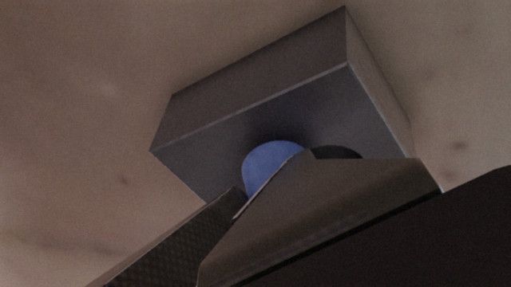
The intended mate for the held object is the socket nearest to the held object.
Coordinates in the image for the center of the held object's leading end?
(276, 168)

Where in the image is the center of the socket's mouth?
(330, 170)

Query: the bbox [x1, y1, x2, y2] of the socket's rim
[294, 145, 367, 193]

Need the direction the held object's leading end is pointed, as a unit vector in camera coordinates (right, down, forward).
[-0.10, -0.60, 0.79]

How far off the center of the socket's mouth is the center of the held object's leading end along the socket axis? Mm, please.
4.7 mm

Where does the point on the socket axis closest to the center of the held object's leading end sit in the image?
(330, 183)

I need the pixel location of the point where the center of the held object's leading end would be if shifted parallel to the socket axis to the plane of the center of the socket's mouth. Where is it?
(278, 156)

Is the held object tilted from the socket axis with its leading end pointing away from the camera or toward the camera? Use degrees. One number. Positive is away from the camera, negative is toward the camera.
+7

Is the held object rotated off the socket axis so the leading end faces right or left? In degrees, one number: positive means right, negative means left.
-13

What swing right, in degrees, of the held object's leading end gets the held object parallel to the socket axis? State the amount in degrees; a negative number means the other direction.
+13

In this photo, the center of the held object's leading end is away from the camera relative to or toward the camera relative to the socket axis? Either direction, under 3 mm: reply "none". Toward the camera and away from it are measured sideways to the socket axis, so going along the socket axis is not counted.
toward

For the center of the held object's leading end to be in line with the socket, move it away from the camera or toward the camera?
away

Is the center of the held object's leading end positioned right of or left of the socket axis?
left

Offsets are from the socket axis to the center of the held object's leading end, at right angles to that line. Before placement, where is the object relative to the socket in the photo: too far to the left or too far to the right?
It's too far to the left.

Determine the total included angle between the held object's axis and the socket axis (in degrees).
15 degrees
